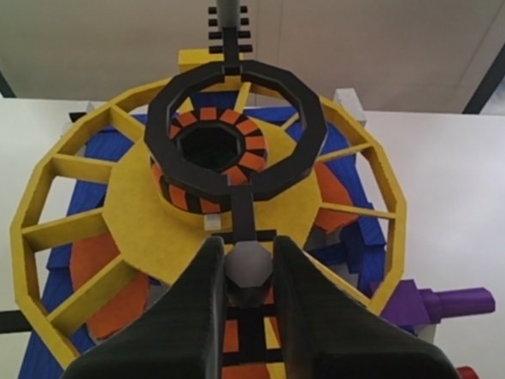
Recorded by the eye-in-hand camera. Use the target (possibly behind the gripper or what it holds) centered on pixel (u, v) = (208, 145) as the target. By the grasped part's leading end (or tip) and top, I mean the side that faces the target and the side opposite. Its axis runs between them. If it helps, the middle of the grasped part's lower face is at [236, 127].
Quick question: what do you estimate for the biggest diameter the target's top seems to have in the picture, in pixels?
117 px
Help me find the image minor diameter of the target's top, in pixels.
85 px
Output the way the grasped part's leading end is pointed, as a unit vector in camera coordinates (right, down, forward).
[-0.01, 0.58, 0.81]
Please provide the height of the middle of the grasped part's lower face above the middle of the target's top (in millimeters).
13.0 mm
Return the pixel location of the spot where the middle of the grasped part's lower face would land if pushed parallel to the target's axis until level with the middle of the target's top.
[236, 145]
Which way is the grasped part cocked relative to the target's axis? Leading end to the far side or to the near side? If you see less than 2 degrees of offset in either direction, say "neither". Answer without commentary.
far side
